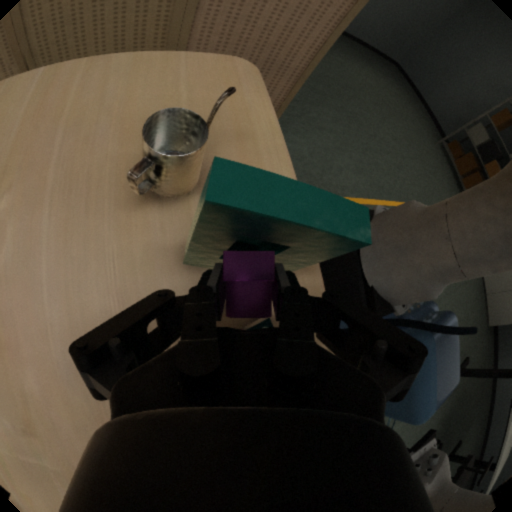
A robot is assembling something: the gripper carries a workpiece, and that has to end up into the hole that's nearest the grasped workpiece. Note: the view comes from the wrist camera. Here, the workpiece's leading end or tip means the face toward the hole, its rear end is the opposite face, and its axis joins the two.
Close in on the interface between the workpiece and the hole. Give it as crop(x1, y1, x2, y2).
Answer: crop(170, 210, 340, 380)
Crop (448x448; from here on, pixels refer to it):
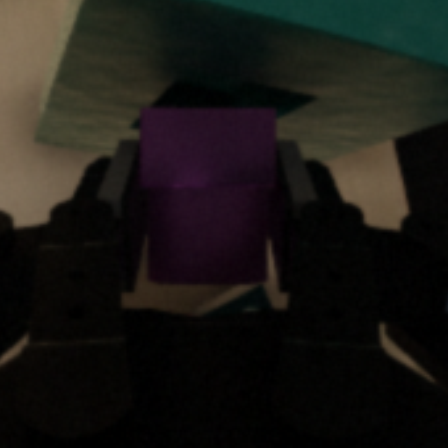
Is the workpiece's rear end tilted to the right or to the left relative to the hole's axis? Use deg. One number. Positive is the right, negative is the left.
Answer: 5.6
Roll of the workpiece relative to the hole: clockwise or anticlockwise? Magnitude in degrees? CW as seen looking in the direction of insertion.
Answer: anticlockwise, 19.0°
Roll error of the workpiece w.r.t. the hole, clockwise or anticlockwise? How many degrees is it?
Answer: anticlockwise, 19.0°
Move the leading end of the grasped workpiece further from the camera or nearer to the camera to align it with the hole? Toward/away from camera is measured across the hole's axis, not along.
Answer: further
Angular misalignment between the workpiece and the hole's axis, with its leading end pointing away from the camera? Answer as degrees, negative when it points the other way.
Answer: -5.3
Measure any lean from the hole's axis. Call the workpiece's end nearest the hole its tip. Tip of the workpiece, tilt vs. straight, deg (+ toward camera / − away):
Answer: 5.3°
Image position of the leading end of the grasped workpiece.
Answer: [208, 129]
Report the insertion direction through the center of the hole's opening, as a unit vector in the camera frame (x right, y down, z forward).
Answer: [0.09, -0.96, 0.26]
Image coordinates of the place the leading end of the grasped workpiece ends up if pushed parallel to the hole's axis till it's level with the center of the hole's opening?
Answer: [211, 102]
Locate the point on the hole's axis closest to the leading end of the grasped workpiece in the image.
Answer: [207, 140]
